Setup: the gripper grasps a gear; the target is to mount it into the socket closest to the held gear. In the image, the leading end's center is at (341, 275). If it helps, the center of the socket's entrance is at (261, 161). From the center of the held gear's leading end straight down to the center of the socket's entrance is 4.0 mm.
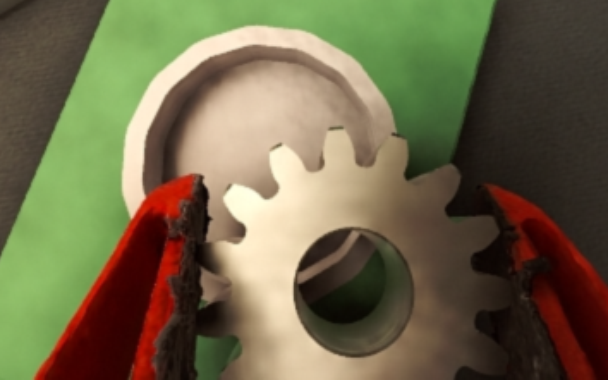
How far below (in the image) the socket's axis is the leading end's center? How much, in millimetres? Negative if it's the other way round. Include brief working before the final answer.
Leading end at (341, 275), socket at (261, 161)
Gap along the axis ≈ 4.0 mm
Pushed straight in, it lands at (340, 271)
Its miss has a component of 109.9 px toward the bottom of the picture
Scale that way ≈ 5.84 px/mm
Offset = 109.9 / 5.84 = 18.8 mm
=> 18.8
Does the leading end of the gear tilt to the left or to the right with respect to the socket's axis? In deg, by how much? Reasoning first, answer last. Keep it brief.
Leading end at (341, 275)
20 mm back along its center line: (350, 286)
If it were straight, that would be at (348, 296)
The difference has a component of 2.3 px to the right
At about 7.3 px/mm, that's 2.3 / 7.3 = 0.3 mm
Its back end leans asin(0.3 / 20) = 1° that way, so its leading end points to the left
=> 1° left
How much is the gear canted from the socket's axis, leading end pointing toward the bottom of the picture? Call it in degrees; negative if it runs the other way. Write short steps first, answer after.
Leading end at (341, 275)
20 mm back along its center line: (350, 286)
If it were straight, that would be at (348, 296)
The difference has a component of 9.7 px toward the top of the picture
At about 7.8 px/mm, that's 9.7 / 7.8 = 1.2 mm
Its back end leans asin(1.2 / 20) = 3° that way, so its leading end points toward the bottom of the picture
=> 3
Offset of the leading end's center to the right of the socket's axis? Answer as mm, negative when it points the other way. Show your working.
Leading end at (341, 275), socket at (261, 161)
Gap along the axis ≈ 4.0 mm
Pushed straight in, it lands at (340, 271)
Its miss has a component of 78.8 px to the right
Scale that way ≈ 5.6 px/mm
Offset = 78.8 / 5.6 = 14.1 mm
=> 14.1
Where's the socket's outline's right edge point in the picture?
(382, 161)
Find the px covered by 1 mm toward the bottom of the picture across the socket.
5.6
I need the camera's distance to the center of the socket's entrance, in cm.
11.5 cm
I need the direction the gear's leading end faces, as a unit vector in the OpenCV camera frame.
[0.00, 0.29, 0.96]
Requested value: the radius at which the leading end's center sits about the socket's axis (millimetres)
23.5
